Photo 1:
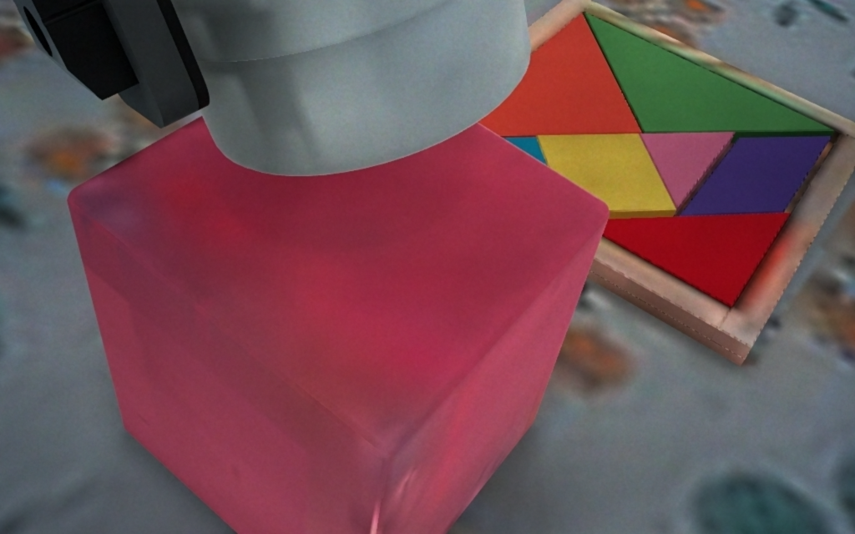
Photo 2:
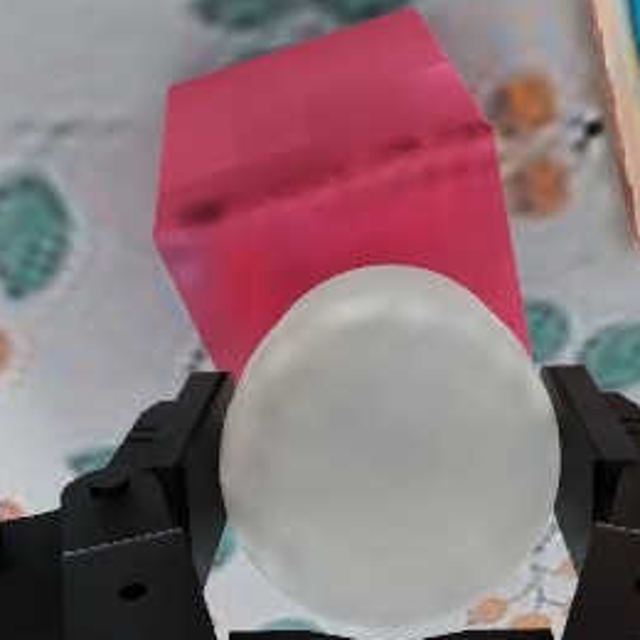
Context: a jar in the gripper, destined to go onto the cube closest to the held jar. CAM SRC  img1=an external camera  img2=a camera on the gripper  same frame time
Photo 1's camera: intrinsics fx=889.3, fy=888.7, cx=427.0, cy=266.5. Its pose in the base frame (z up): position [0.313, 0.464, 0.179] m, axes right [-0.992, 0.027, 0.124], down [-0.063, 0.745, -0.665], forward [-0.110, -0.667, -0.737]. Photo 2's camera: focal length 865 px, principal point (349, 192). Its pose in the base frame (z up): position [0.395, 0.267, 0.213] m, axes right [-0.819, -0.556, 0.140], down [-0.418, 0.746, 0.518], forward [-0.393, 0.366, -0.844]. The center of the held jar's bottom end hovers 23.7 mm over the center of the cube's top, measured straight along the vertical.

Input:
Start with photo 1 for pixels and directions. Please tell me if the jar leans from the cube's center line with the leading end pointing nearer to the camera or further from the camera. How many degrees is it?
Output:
Nearer, 13 degrees

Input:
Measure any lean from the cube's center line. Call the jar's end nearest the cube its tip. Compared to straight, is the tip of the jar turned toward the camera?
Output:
Yes

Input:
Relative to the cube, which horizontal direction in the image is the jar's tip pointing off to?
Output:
Right

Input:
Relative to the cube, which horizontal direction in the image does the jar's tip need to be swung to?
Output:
Left
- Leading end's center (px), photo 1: (371, 90)
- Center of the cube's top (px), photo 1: (358, 200)
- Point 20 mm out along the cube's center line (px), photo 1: (366, 108)
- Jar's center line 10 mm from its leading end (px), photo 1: (351, 28)
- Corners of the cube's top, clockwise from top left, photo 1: (53, 189), (340, 34), (635, 211), (384, 457)
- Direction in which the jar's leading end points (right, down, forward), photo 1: [0.25, 0.79, 0.56]
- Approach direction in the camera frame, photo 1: [-0.12, 0.66, 0.74]
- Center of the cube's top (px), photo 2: (364, 316)
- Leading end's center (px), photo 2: (386, 396)
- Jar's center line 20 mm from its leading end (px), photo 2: (385, 443)
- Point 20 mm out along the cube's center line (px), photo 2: (380, 382)
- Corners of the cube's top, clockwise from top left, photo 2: (145, 230), (491, 124), (543, 386), (262, 470)
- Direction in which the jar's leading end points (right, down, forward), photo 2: [0.04, -0.16, 0.99]
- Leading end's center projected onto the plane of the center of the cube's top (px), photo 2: (366, 317)
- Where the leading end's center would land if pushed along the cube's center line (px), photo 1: (360, 200)
